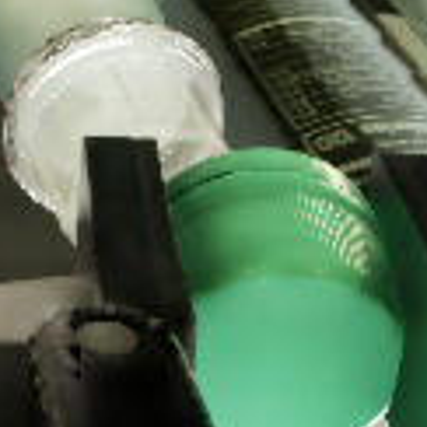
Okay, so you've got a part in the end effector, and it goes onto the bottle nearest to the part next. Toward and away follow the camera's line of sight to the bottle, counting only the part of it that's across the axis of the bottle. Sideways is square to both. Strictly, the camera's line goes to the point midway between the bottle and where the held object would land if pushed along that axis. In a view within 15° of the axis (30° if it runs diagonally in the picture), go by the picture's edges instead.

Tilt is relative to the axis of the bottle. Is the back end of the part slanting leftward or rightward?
It slants leftward.
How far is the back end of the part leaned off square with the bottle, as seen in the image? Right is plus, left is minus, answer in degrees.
-12°
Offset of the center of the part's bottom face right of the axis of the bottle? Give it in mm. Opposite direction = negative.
7.0
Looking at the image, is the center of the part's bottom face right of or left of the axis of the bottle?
Right
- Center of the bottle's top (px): x=155, y=204
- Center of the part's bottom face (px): x=253, y=246
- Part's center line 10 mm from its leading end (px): x=266, y=311
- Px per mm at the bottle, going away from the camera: 7.2
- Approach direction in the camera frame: [-0.19, -0.46, 0.87]
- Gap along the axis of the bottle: 11.8 mm
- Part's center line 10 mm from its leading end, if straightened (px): x=287, y=306
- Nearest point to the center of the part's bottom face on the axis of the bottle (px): x=188, y=269
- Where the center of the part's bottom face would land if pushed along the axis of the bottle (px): x=216, y=182
